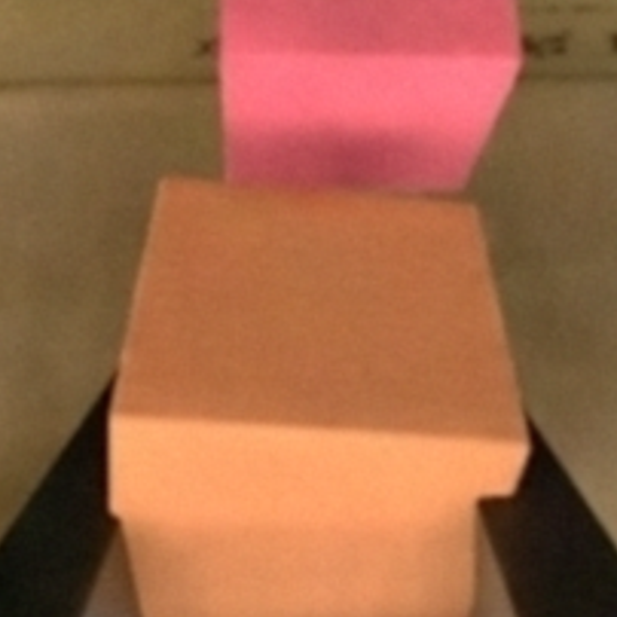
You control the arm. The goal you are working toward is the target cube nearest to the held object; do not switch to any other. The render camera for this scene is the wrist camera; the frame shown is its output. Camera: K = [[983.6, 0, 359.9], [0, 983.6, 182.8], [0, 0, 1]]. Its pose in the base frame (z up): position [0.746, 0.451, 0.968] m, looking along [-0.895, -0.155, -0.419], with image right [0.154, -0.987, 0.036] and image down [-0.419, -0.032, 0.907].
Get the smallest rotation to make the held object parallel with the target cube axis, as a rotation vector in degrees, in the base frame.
[4, -29, 0]
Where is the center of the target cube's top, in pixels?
[359, 134]
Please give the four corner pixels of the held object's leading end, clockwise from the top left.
[162, 170], [477, 200], [422, 409], [154, 391]
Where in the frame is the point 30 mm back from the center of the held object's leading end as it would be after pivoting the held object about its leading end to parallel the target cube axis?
[308, 567]
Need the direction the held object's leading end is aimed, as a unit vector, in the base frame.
[-0.49, -0.07, -0.87]
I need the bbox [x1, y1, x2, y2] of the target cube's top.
[219, 55, 527, 194]
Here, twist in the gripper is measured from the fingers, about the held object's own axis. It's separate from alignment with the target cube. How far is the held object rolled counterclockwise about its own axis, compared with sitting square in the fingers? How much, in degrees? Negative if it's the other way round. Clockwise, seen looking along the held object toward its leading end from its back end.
-10
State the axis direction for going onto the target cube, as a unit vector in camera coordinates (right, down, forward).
[-0.04, -0.91, 0.42]
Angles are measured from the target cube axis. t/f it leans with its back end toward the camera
true
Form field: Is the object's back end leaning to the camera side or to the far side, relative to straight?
The back end leans 30° to the camera side.
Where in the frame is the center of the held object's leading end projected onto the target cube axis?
[365, 299]
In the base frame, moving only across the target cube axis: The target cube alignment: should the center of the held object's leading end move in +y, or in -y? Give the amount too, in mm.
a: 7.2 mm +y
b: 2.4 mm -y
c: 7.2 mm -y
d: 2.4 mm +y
c
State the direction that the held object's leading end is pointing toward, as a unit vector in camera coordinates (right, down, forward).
[-0.04, -0.58, 0.81]
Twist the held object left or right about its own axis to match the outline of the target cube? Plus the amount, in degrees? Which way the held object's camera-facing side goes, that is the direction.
left, 3°
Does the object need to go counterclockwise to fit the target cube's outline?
Yes
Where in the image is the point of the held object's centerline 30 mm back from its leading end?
[302, 514]
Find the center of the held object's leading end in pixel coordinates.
[305, 302]
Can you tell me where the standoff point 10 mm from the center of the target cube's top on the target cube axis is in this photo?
[362, 205]
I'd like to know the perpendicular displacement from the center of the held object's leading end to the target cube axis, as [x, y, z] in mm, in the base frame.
[1.3, -7.2, 0.0]
